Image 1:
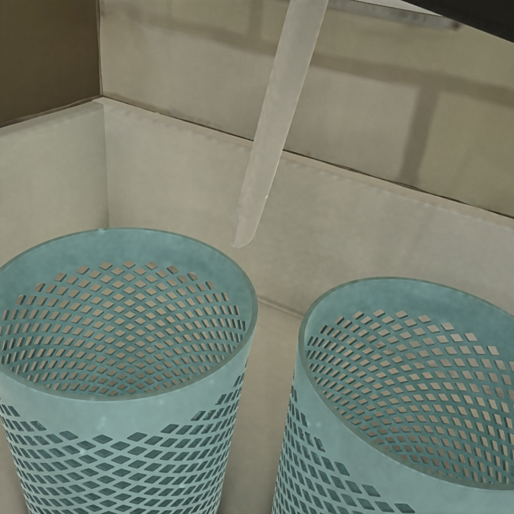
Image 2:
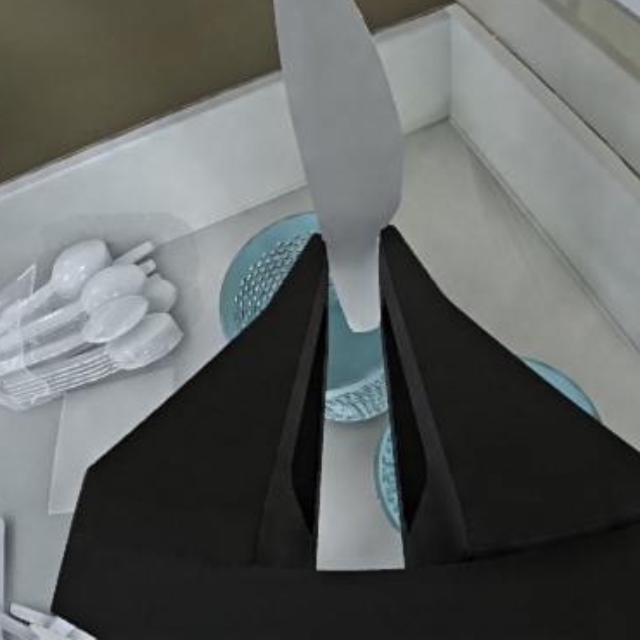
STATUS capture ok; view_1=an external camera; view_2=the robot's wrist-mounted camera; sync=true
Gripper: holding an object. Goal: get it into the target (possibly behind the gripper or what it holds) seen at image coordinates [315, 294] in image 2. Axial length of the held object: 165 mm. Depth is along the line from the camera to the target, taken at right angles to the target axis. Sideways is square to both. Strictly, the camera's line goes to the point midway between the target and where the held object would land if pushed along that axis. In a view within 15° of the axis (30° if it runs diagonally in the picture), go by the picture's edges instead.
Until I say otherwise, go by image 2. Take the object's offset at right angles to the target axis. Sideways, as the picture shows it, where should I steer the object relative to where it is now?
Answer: Further left

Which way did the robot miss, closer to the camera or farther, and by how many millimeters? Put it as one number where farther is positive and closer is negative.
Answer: -35.0 mm

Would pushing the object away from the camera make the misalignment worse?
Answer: No

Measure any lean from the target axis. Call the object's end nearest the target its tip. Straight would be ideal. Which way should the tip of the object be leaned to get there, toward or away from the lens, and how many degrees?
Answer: Toward the lens, 8.2°

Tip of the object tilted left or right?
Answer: Left

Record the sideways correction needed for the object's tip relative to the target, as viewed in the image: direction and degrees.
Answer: Right, 1.9°

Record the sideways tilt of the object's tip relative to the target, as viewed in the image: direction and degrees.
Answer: Left, 1.9°
